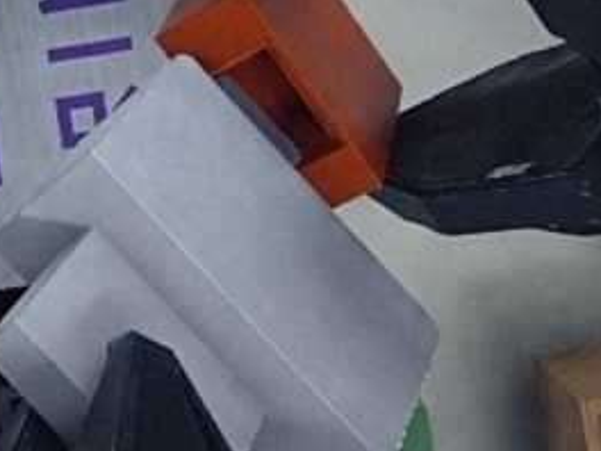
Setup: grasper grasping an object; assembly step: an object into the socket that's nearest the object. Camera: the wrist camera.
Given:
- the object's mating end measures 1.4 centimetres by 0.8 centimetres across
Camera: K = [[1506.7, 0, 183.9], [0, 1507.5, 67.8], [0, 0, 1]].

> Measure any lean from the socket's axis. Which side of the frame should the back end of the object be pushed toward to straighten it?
Right

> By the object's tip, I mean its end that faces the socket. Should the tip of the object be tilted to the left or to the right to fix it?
The tip should be tilted to the left.

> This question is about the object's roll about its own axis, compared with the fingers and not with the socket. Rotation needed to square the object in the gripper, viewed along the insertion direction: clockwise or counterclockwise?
Clockwise

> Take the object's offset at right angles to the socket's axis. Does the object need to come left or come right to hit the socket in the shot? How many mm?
Right, 2 mm

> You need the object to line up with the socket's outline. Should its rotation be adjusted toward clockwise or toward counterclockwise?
It should be adjusted toward clockwise.

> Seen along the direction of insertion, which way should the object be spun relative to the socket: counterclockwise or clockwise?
It should be spun clockwise.
